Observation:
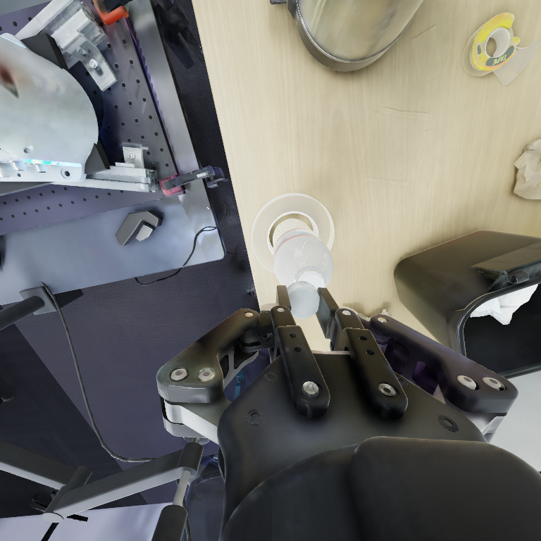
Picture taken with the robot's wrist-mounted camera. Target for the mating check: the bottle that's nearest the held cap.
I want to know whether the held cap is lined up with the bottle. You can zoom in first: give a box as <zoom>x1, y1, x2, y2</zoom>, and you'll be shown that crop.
<zoom>250, 250, 350, 350</zoom>
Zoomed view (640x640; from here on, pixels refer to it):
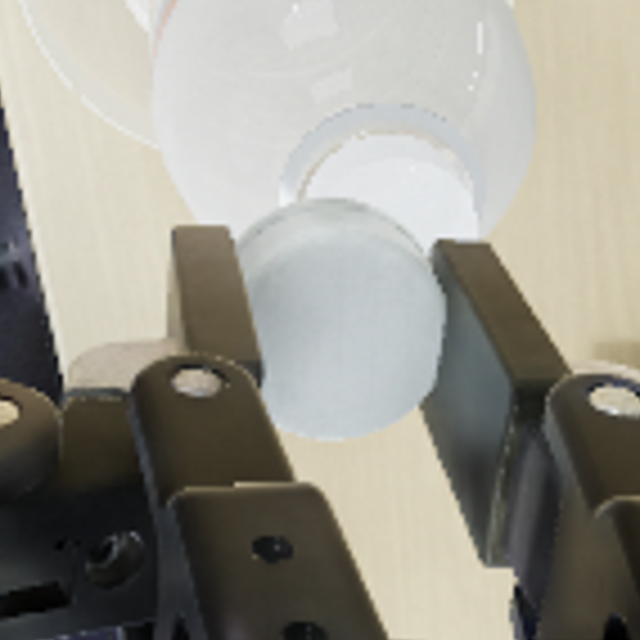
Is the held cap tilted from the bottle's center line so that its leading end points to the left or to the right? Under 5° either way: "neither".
neither
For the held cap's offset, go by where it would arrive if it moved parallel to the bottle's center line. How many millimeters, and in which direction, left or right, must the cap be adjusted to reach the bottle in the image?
11.4 mm, right
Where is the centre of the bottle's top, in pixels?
(394, 235)
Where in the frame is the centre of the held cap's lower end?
(323, 302)
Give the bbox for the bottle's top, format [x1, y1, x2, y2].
[312, 159, 477, 308]
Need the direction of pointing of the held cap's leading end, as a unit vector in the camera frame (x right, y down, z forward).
[-0.01, -0.27, 0.96]
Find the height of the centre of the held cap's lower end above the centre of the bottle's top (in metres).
0.0129 m
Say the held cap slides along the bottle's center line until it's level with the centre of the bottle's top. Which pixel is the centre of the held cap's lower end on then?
(311, 256)
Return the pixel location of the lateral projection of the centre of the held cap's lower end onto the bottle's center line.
(413, 281)
